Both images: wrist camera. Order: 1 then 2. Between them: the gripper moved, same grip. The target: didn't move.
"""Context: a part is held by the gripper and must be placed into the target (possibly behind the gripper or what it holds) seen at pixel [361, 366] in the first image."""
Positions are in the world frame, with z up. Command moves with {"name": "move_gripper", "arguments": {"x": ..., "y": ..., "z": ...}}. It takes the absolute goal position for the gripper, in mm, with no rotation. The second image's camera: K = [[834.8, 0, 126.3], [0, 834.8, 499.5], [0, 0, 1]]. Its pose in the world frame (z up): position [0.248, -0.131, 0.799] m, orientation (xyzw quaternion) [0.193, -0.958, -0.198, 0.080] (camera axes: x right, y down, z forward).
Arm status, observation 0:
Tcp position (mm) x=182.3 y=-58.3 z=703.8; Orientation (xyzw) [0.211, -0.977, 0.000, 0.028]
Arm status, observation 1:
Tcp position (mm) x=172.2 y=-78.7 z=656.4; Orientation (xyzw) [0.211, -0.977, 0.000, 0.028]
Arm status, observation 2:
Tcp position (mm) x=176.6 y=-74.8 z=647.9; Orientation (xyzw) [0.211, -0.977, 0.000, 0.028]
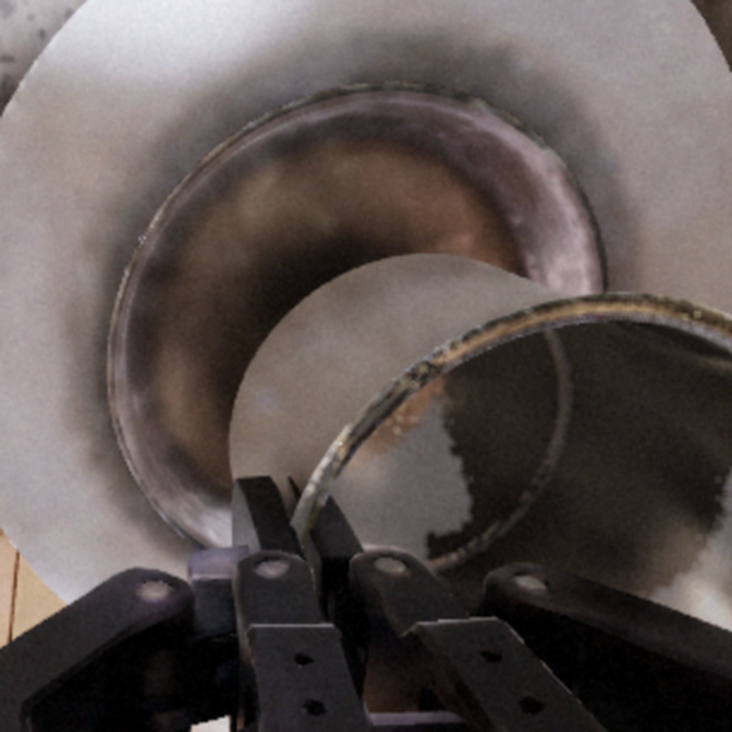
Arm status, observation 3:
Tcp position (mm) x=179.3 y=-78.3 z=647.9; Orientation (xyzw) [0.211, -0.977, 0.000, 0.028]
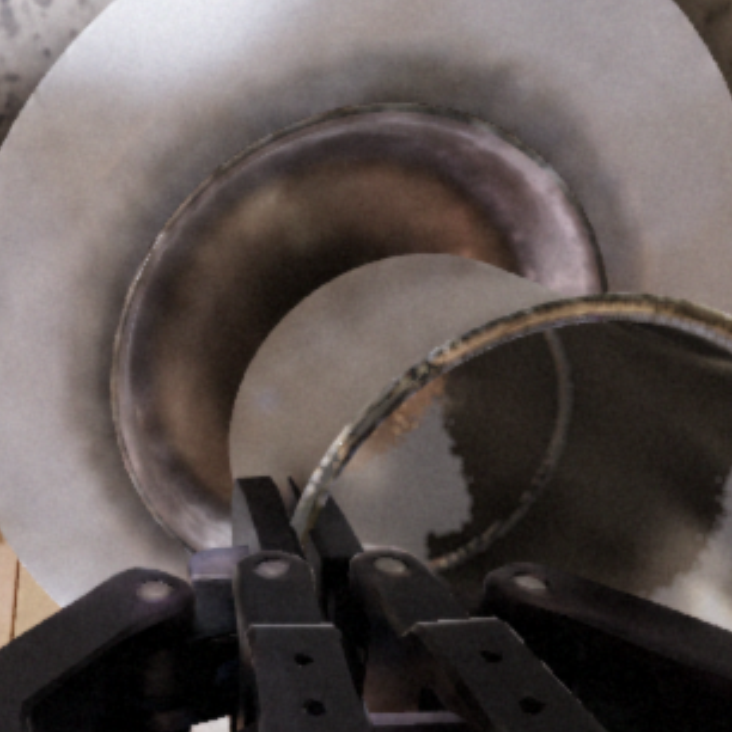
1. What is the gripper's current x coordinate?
179.3

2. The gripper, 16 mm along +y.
{"name": "move_gripper", "arguments": {"x": 179.3, "y": -62.3, "z": 647.9}}

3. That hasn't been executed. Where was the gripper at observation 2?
x=176.6 y=-74.8 z=647.9
